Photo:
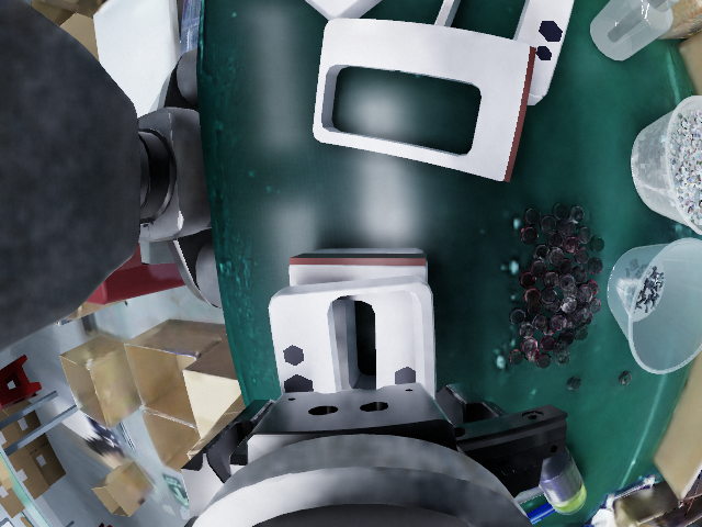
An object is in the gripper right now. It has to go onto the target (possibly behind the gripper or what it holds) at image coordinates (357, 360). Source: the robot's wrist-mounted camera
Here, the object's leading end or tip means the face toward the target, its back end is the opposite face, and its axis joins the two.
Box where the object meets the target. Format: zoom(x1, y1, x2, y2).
zoom(220, 160, 560, 500)
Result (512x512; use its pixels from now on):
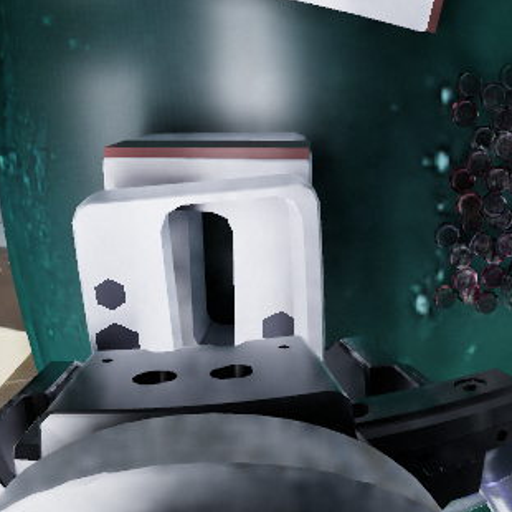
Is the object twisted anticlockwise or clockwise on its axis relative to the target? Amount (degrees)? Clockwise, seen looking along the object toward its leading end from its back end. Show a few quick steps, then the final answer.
Across its leading end, its midline runs from (105, 346) to (313, 329)
Matched to the target, that would run from (104, 340) to (313, 334)
So it's rolled about 4° anticlockwise
Answer: Anticlockwise, 4 deg
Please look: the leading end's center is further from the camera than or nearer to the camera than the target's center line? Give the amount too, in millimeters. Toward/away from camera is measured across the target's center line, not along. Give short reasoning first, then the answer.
Leading end at (209, 340), target at (206, 301)
Gap along the axis ≈ 12.5 mm
Pushed straight on, it lands at (217, 321)
Its miss has a component of 13.6 px further from the camera
Scale that way ≈ 2.54 px/mm
Offset = 13.6 / 2.54 = 5.4 mm
Answer: Further, 5.4 mm
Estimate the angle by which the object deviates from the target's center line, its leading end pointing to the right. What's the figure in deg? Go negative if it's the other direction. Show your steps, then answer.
Leading end at (209, 340)
10 mm back along its center line: (209, 355)
If it were straight, that would be at (201, 357)
The difference has a component of 6.2 px to the right
At about 3.36 px/mm, that's 6.2 / 3.36 = 1.8 mm
Its back end leans asin(1.8 / 10) = 10° that way, so its leading end points to the left
Answer: -10
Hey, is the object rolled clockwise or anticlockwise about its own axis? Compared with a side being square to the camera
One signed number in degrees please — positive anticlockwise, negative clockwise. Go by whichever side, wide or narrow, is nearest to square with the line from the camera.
3
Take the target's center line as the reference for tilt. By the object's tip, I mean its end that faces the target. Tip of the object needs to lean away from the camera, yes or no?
No
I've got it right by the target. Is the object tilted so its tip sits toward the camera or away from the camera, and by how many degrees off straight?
Tip away from the camera, 9°
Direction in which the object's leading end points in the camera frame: [0.01, -0.12, 0.99]
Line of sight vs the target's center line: 31 deg
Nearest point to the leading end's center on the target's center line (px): (197, 319)
